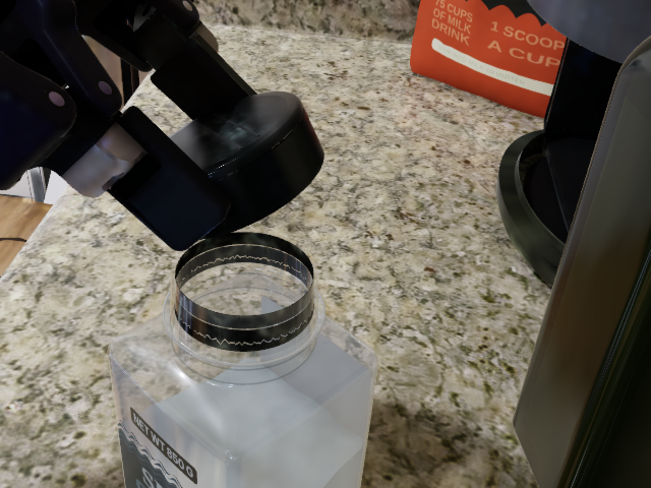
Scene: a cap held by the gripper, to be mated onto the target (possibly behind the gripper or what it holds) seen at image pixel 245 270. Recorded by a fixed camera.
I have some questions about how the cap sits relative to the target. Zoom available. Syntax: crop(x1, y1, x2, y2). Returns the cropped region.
crop(80, 70, 380, 370)
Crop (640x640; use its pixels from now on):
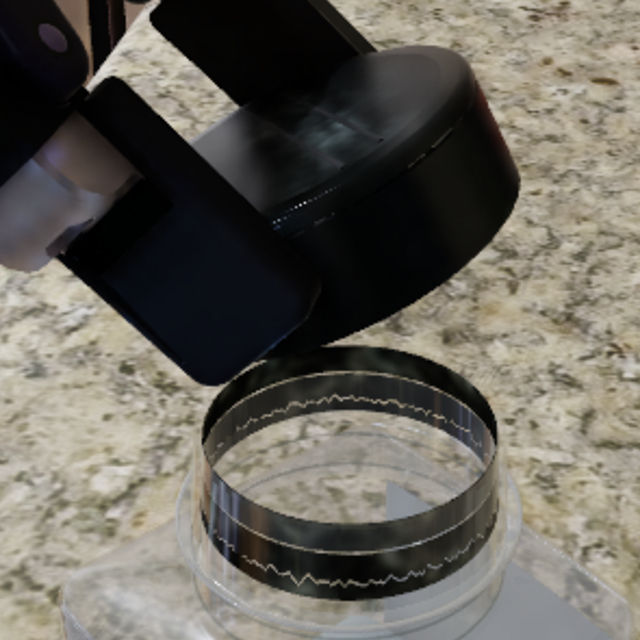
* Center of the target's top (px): [351, 428]
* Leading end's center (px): [350, 251]
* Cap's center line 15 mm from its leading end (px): [304, 164]
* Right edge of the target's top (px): [508, 428]
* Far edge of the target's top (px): [352, 339]
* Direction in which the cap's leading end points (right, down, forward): [0.39, 0.79, 0.47]
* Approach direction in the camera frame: [-0.07, 0.82, 0.57]
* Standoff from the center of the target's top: 30.6 mm
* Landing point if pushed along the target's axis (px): [349, 419]
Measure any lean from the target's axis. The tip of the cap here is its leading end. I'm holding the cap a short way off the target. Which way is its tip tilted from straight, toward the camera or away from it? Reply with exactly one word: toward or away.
toward
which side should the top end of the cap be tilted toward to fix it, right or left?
right
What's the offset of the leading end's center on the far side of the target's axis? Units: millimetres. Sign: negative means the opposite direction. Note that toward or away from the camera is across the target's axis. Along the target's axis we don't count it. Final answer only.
2.3
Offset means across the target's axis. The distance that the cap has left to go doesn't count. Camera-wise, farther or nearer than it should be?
Farther
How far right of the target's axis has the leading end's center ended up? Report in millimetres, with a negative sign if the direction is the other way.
-0.4
